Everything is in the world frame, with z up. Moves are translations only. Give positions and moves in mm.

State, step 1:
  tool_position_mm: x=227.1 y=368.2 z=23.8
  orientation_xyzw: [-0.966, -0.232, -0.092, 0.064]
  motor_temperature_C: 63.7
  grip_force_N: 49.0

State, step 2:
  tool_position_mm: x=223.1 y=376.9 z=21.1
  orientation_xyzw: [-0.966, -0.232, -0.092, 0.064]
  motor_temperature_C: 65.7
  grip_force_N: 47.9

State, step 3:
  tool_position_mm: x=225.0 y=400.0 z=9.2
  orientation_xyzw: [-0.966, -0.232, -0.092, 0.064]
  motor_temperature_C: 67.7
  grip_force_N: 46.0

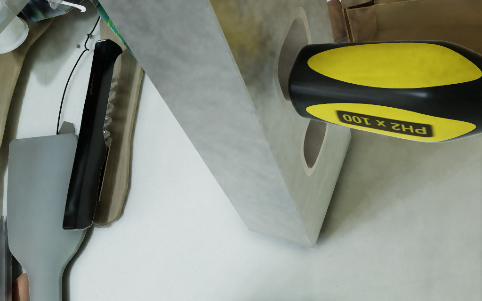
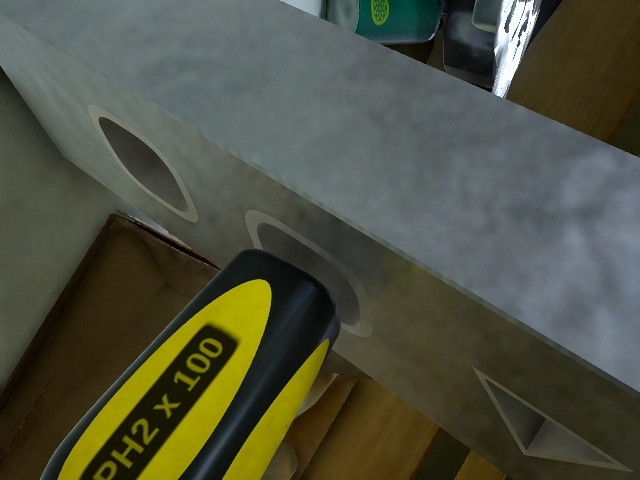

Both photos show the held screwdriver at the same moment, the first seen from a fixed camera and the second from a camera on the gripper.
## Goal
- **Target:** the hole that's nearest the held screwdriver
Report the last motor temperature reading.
67.7 C
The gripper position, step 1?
x=227.1 y=368.2 z=23.8
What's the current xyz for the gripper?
x=225.0 y=400.0 z=9.2
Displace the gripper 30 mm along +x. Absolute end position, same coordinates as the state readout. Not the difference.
x=255.0 y=400.0 z=9.2
